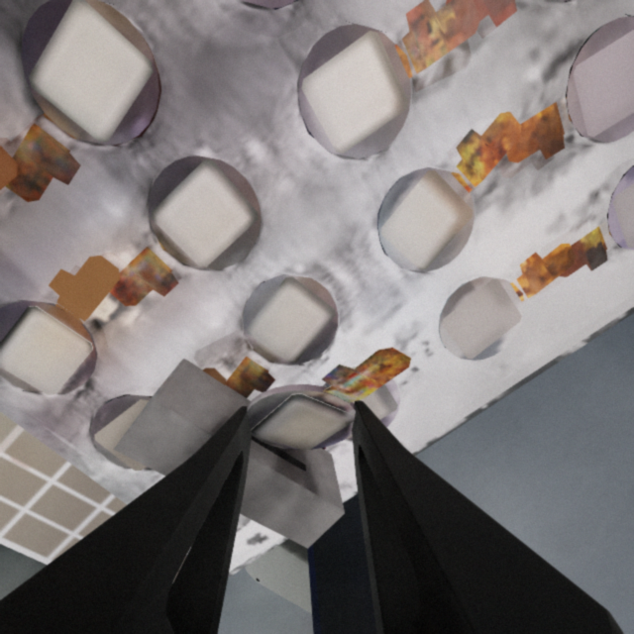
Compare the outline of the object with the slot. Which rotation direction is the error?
Counterclockwise
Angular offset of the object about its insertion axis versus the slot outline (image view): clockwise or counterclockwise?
counterclockwise
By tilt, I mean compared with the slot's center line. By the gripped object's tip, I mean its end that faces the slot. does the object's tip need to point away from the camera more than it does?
no
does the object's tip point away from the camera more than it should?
yes
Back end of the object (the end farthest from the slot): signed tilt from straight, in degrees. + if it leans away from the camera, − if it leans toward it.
-24°
